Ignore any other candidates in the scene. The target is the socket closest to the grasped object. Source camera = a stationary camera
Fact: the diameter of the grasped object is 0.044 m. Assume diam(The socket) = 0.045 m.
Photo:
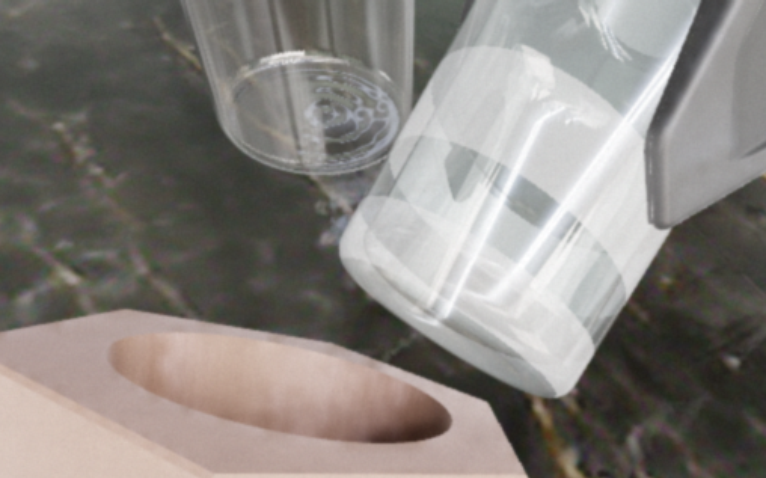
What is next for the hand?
Swing the grasped object's tail end 18 deg to the left and 13 deg toward the viewer, pivoting on its leading end. Move the grasped object 20.6 mm to the left and 14.4 mm toward the viewer. Then push it straight in.
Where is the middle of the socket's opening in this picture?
(298, 380)
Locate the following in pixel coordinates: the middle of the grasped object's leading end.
(449, 336)
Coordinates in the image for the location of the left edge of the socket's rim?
(125, 337)
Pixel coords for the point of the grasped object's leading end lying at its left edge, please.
(334, 261)
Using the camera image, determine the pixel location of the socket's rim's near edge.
(258, 427)
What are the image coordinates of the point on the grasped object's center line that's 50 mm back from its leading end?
(611, 63)
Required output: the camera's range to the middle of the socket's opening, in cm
8.0 cm
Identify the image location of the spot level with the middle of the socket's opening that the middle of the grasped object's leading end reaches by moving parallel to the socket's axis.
(434, 392)
